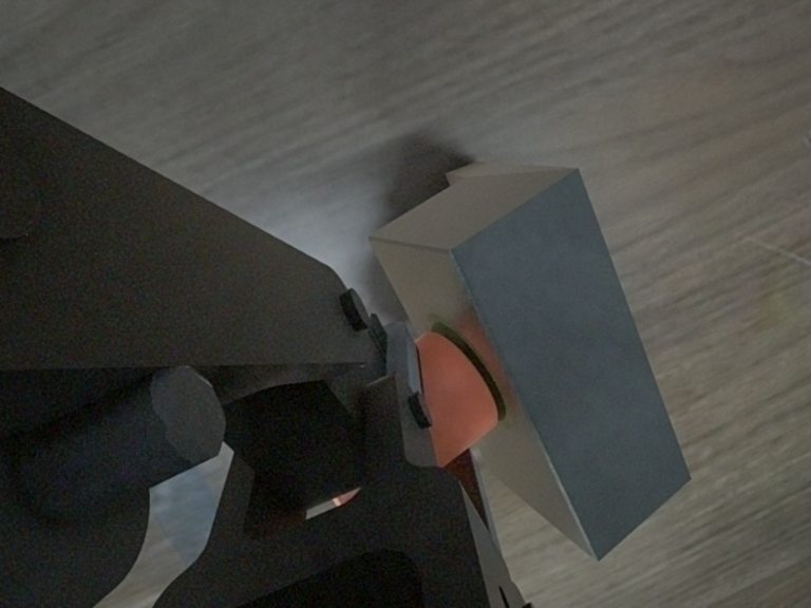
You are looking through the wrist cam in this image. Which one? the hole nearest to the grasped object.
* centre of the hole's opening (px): [466, 371]
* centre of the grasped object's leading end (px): [459, 379]
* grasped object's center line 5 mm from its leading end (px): [441, 392]
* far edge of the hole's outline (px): [455, 380]
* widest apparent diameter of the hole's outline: 119 px
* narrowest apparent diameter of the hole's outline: 32 px
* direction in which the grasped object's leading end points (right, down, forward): [0.79, -0.52, 0.32]
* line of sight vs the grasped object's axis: 71°
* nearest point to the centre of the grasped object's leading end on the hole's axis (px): [456, 378]
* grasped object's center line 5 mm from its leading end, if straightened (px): [440, 392]
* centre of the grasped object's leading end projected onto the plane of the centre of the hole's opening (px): [469, 371]
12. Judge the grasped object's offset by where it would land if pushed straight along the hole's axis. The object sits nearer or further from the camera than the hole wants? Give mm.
Nearer, 1.6 mm.
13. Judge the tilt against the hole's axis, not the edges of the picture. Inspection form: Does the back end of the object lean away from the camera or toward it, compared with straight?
The back end leans 4° toward the camera.
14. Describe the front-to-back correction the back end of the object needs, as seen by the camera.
Leaning away from the camera
